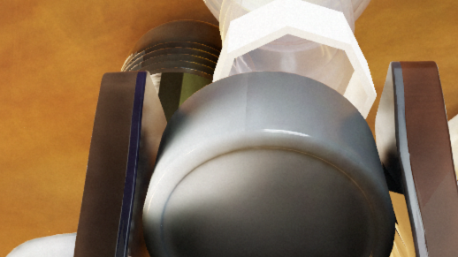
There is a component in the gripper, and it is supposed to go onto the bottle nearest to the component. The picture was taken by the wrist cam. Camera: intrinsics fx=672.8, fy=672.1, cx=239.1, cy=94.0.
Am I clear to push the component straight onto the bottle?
Not yet. Shift the component 4.6 mm to the right and 1.8 mm toward the viewer. Then slide it straight on.
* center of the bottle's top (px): [291, 101]
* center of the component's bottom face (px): [267, 164]
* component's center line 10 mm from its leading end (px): [267, 204]
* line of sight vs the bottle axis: 31°
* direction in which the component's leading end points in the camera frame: [0.03, -0.50, 0.87]
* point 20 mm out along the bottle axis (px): [296, 166]
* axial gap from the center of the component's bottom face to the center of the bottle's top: 16.6 mm
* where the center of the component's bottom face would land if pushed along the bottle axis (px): [266, 110]
